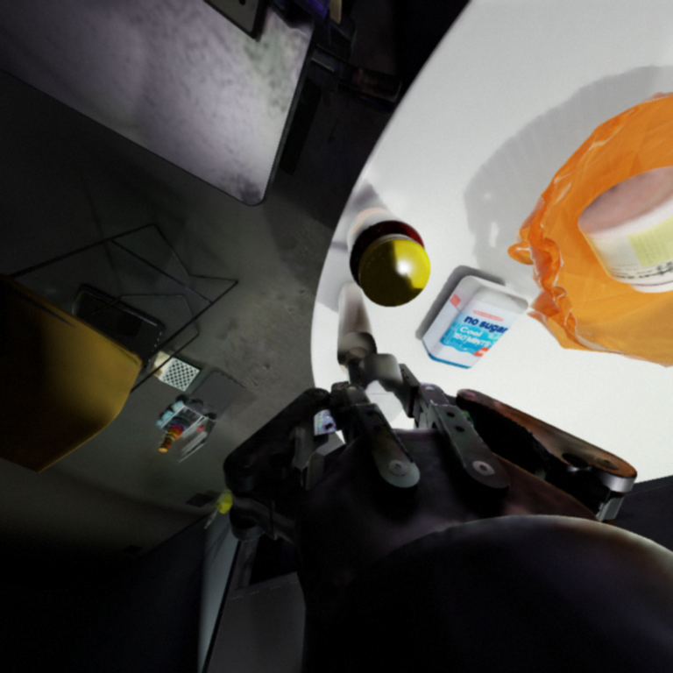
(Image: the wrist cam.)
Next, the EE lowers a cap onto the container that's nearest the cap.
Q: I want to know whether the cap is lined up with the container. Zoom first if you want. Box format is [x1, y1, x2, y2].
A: [320, 330, 420, 430]
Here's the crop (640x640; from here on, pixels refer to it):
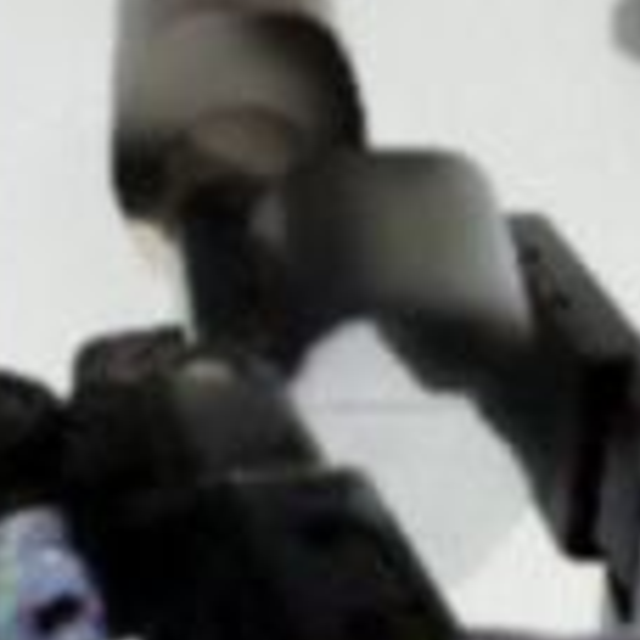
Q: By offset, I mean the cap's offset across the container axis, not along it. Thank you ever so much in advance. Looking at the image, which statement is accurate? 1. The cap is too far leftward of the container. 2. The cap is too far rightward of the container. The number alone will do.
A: 2
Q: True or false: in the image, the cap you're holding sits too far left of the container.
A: False
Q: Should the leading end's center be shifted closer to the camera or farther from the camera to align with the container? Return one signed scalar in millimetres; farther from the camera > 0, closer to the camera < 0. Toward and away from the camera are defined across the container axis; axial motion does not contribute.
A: -3.2
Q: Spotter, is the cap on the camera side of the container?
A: No
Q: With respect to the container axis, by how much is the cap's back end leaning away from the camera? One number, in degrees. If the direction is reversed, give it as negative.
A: 1.7
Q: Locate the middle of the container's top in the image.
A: [247, 232]
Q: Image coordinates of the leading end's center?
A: [365, 300]
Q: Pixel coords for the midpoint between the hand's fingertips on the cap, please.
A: [351, 291]
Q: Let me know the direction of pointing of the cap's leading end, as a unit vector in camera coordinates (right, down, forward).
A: [-0.01, -0.60, 0.80]
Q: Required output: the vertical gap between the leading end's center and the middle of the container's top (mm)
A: 9.8
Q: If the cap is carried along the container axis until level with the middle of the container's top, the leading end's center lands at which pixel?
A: [354, 239]
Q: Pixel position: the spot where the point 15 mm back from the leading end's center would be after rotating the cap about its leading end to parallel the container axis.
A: [385, 406]
